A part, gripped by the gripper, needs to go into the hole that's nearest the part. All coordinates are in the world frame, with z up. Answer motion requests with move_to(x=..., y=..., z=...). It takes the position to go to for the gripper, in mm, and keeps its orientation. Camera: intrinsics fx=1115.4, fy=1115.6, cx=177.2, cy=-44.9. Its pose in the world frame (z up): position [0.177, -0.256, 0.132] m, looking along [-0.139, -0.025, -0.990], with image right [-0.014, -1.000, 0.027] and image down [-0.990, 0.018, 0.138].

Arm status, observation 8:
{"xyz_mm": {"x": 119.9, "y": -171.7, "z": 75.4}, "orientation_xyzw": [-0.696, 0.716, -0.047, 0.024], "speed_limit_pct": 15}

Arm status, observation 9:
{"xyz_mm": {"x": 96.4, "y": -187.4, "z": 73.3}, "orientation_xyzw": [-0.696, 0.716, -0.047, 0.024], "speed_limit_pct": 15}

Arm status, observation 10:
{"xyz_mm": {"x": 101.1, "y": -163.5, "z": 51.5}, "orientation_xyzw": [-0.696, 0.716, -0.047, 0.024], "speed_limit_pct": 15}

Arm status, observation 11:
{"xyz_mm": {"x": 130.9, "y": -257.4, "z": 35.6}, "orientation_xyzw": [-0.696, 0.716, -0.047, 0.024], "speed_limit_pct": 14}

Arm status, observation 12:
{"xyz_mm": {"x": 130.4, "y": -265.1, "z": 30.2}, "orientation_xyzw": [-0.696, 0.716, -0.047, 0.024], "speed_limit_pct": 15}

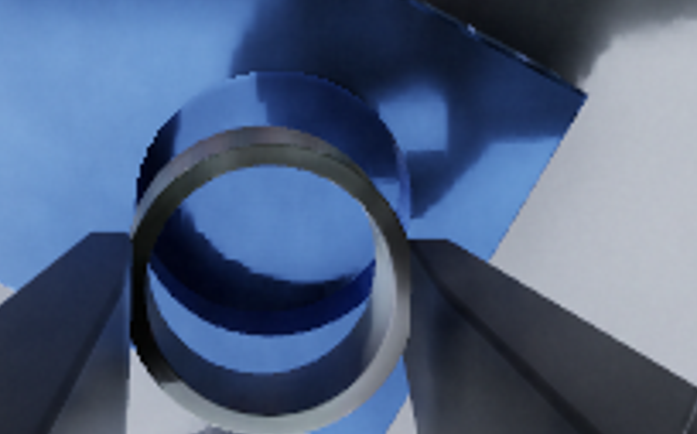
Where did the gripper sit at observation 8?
{"x": 119.9, "y": -171.7, "z": 75.4}
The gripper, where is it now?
{"x": 130.4, "y": -265.1, "z": 30.2}
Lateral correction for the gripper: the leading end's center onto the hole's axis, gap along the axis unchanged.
move_to(x=130.9, y=-267.8, z=30.2)
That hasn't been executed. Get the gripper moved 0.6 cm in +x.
move_to(x=136.4, y=-265.1, z=30.2)
